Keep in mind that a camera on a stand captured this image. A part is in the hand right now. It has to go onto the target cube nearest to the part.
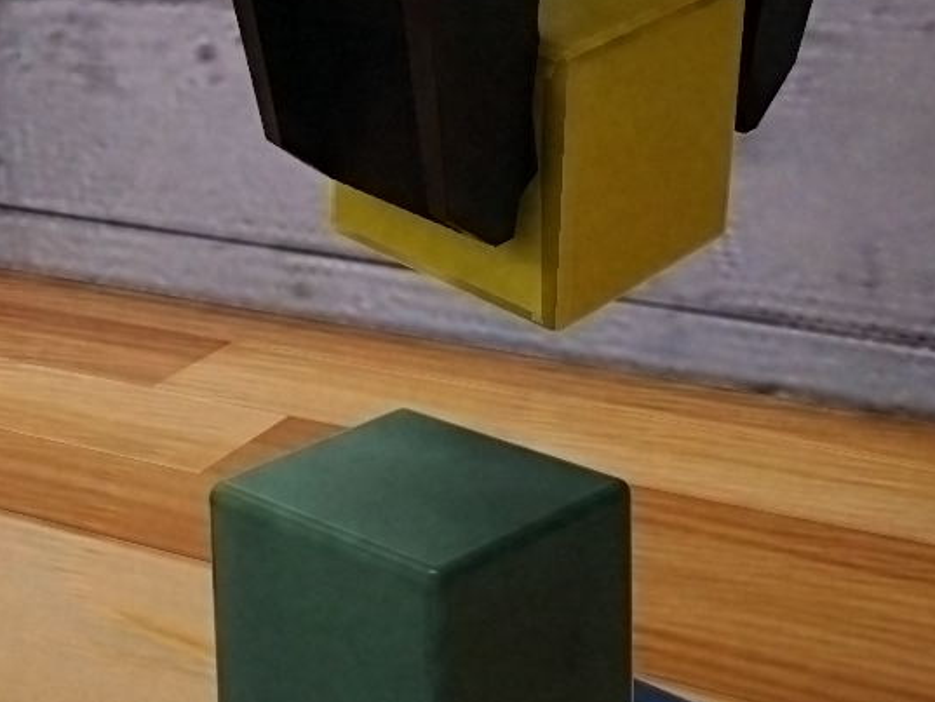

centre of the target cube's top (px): (417, 479)
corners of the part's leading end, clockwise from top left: (319, 236), (502, 146), (734, 235), (553, 343)
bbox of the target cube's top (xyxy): [201, 400, 637, 576]
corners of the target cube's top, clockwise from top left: (201, 481), (403, 400), (637, 477), (434, 576)
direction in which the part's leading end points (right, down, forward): [0.04, 0.92, 0.39]
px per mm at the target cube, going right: 10.4
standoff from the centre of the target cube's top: 19.2 mm
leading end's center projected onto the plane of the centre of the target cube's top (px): (528, 411)
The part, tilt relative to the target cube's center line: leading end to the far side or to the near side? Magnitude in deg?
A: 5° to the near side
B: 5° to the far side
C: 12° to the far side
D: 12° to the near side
C
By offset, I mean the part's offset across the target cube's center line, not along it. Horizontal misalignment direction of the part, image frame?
right
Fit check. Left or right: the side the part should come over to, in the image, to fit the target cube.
Left
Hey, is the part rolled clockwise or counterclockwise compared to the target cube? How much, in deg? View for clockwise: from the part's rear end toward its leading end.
counterclockwise, 1°
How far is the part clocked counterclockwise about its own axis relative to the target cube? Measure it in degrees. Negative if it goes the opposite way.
1
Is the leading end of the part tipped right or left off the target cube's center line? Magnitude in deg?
left, 3°
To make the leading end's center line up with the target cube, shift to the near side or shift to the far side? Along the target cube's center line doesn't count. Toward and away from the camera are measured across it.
near side
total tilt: 12°
